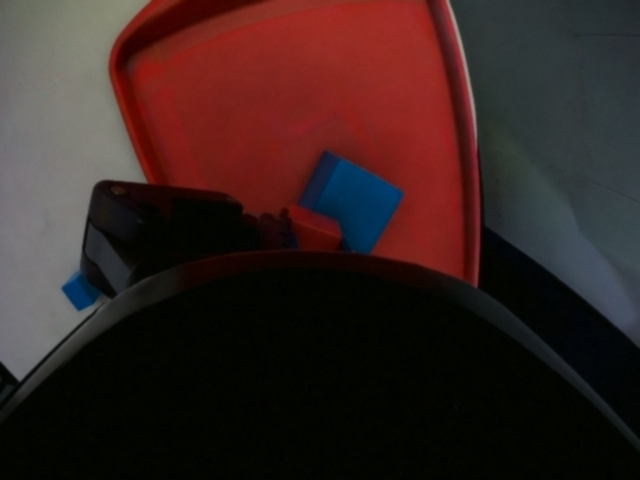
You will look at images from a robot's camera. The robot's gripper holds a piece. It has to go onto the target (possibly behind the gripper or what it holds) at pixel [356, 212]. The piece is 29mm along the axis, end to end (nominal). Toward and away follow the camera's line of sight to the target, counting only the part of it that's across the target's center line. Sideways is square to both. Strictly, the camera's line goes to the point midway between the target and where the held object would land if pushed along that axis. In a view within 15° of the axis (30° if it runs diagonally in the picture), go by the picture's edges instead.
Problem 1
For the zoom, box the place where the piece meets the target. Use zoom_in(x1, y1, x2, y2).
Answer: zoom_in(130, 20, 450, 340)
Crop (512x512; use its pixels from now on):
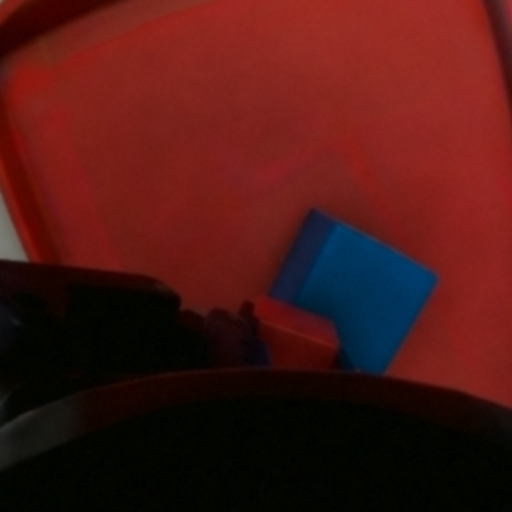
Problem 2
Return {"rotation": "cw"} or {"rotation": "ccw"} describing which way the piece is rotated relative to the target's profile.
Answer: {"rotation": "ccw"}
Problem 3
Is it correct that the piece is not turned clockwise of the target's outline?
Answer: Yes
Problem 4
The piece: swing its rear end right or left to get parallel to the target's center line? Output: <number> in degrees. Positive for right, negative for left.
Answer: 5
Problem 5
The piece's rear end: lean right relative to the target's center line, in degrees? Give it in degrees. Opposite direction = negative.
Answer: -5
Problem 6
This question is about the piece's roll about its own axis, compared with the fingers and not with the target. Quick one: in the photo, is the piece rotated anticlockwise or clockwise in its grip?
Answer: It's rotated anticlockwise in its grip.
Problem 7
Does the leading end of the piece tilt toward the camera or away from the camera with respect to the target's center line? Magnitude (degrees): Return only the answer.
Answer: away, 10 degrees
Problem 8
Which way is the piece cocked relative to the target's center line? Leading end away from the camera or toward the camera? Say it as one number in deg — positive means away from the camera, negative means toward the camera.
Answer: 10
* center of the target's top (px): (361,307)
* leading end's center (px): (283,342)
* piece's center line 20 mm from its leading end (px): (282,361)
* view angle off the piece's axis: 18 degrees
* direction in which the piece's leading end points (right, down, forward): [-0.01, -0.33, 0.94]
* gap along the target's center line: 4.7 mm
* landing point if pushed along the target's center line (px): (282,337)
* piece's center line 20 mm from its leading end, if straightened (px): (292,366)
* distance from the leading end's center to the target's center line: 33.1 mm
